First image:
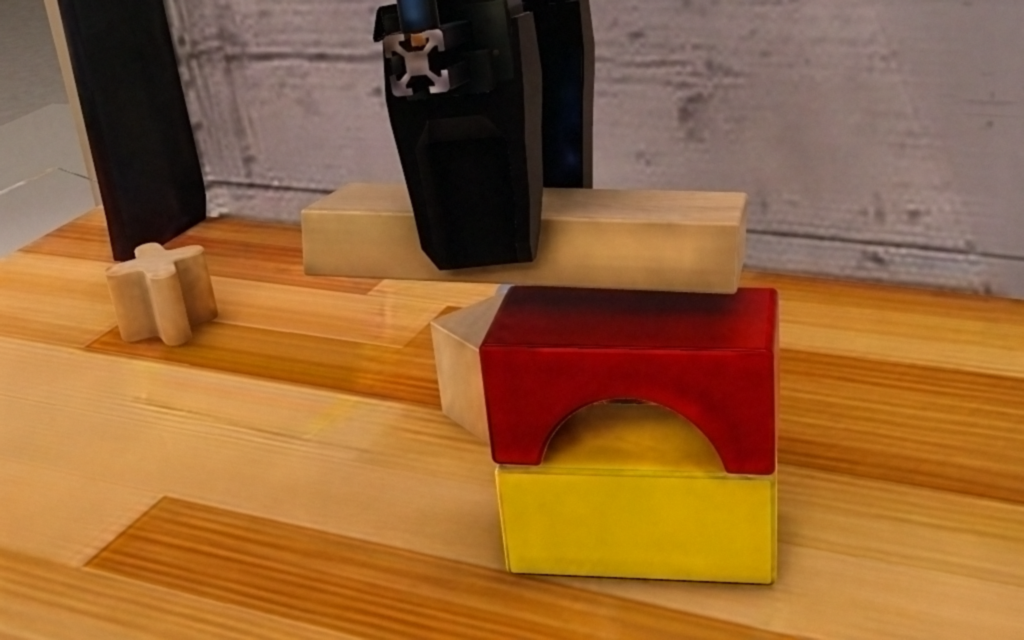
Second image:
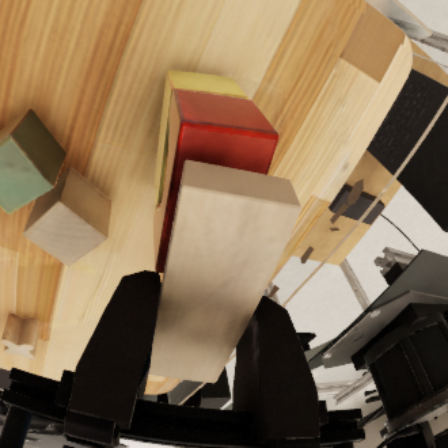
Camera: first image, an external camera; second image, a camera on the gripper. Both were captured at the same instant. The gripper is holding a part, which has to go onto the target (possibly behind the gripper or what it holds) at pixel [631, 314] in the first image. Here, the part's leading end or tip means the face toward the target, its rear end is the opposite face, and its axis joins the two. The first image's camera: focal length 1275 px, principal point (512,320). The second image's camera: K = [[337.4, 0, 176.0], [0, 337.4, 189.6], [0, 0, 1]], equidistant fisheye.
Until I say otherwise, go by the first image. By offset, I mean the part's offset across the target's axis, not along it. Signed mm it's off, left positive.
21.3 mm
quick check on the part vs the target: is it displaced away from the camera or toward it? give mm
away from the camera, 3.6 mm
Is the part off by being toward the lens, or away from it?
Away from the lens, 3.6 mm.
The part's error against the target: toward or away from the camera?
Away
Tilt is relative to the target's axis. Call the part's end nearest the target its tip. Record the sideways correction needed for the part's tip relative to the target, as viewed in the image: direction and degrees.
Right, 4.0°
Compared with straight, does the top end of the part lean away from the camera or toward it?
away
